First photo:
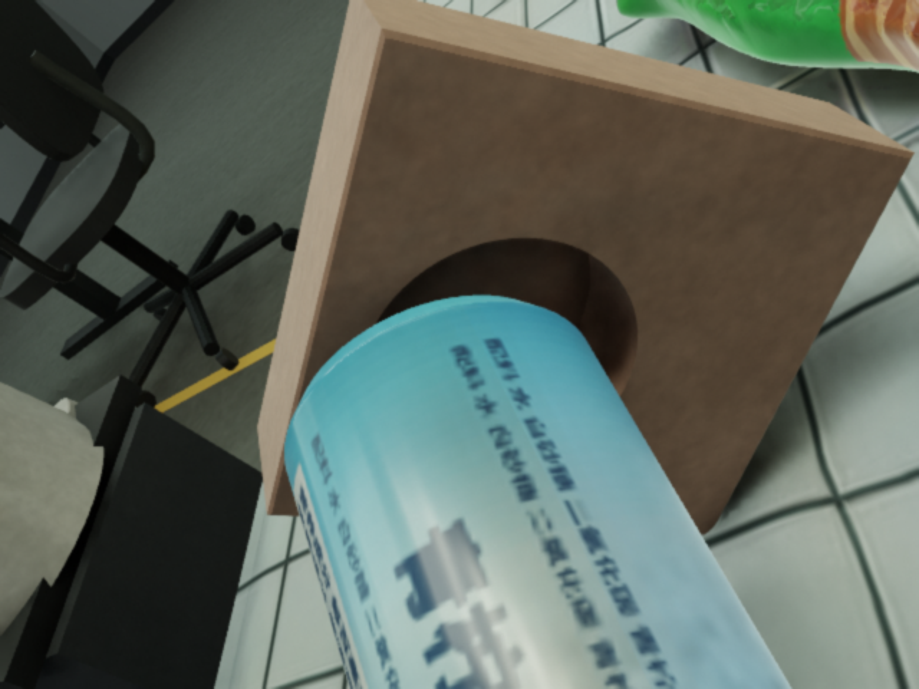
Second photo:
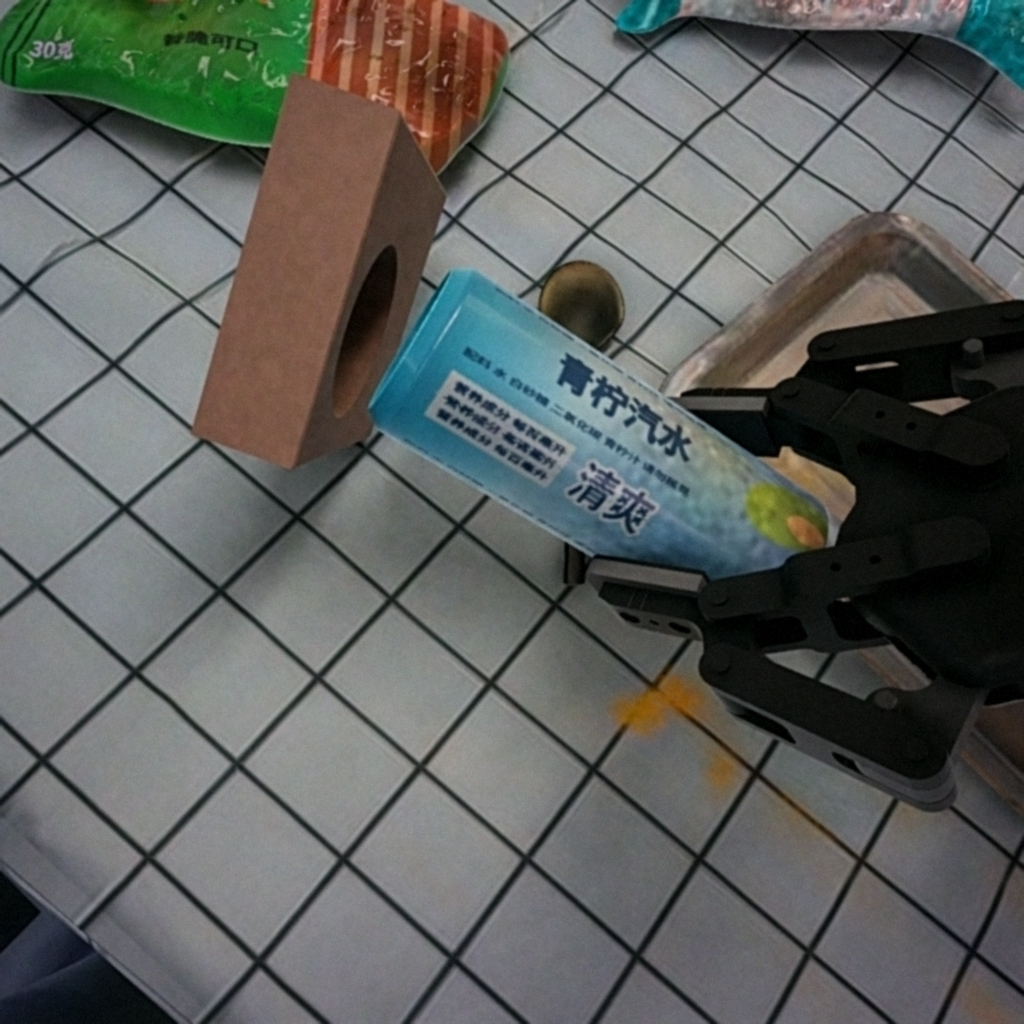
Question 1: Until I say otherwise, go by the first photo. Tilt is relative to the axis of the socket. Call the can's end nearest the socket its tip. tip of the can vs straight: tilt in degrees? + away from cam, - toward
-17°
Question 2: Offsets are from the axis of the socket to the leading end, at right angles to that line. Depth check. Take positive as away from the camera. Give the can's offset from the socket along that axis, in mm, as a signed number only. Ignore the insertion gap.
-13.2
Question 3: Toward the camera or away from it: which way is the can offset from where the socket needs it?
Toward
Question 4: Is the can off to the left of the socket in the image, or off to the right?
It's off to the left.
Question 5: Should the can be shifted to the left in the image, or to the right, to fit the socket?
It should be shifted to the right.
